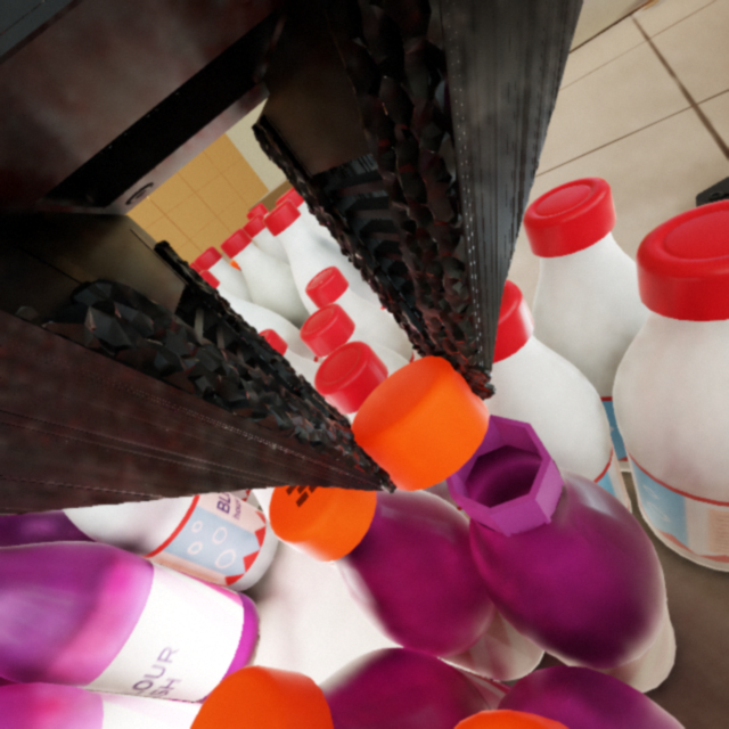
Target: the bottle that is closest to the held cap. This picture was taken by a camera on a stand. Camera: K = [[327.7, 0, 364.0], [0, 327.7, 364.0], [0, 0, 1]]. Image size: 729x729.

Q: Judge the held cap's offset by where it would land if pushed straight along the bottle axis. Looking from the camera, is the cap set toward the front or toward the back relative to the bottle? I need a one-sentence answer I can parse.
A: It is set toward the back.
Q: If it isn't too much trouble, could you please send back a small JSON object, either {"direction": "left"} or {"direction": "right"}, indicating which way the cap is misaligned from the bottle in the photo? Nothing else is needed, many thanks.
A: {"direction": "left"}
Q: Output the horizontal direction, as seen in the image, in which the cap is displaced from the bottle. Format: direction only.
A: left
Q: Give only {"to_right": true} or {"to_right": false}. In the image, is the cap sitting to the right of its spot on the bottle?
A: {"to_right": false}
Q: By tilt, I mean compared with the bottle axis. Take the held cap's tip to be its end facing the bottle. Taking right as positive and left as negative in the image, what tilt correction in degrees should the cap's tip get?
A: -2.3°
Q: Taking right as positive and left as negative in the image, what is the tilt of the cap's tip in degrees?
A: 2.3°
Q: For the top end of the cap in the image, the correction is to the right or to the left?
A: right
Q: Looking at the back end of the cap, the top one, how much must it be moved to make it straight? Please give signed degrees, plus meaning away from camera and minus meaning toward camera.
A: -18.3°
